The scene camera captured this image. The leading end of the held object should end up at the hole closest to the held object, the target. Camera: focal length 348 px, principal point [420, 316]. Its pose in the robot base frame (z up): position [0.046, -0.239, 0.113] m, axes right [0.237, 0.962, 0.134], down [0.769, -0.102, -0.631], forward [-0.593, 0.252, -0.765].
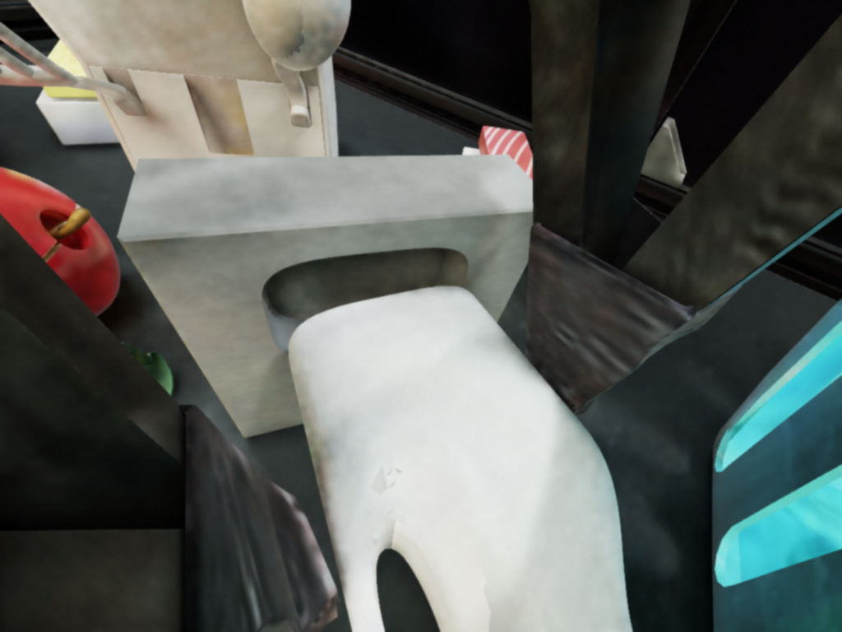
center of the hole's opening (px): [373, 306]
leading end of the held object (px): [386, 341]
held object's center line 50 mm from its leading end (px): [518, 601]
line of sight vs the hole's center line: 51°
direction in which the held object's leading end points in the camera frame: [-0.41, -0.64, 0.64]
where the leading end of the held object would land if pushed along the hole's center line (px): [379, 319]
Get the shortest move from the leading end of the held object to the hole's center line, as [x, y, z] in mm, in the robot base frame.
[0.1, -1.6, 5.1]
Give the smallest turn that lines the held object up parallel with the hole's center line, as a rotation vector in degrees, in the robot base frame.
[-1, 8, -5]
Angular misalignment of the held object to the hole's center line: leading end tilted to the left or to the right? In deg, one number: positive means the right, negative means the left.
-7
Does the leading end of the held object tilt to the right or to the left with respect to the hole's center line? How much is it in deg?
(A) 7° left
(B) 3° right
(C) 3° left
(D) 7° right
A
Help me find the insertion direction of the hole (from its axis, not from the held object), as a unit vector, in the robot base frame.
[-1.00, -0.09, 0.00]
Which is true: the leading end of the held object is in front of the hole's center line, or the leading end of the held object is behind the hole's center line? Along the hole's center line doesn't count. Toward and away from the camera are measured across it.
behind
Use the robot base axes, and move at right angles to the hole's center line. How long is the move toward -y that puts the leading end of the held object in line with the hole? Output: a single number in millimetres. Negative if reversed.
2
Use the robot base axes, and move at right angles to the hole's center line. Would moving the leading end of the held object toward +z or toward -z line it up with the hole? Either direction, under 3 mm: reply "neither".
+z
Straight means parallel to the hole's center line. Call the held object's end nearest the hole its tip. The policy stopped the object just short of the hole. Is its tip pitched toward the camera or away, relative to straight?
Its tip is pitched away from the camera.
